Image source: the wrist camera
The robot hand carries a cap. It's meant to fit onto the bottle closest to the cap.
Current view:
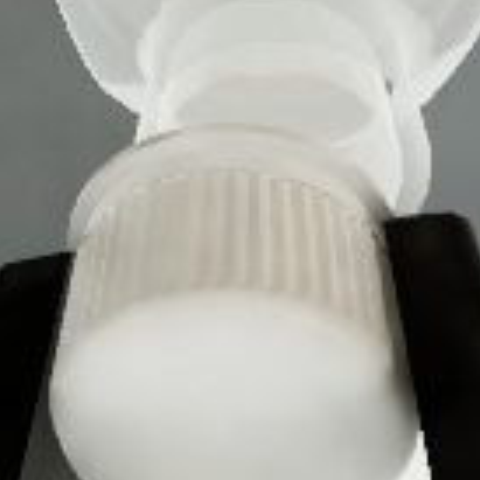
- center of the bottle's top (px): [275, 175]
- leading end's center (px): [232, 248]
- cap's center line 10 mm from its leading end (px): [231, 354]
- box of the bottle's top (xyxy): [151, 68, 403, 271]
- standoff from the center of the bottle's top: 7.2 mm
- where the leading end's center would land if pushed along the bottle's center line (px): [234, 190]
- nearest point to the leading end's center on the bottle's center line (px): [277, 232]

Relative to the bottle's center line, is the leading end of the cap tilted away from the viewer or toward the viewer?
toward

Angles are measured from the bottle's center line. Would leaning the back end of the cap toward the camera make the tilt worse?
No

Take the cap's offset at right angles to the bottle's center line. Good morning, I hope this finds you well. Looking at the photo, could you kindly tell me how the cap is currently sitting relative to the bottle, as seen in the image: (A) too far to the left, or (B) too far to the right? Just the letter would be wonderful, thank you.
A

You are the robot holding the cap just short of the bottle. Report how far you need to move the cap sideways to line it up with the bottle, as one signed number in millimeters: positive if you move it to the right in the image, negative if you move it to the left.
+3.7 mm

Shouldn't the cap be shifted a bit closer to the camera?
Yes

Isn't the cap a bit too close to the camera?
No
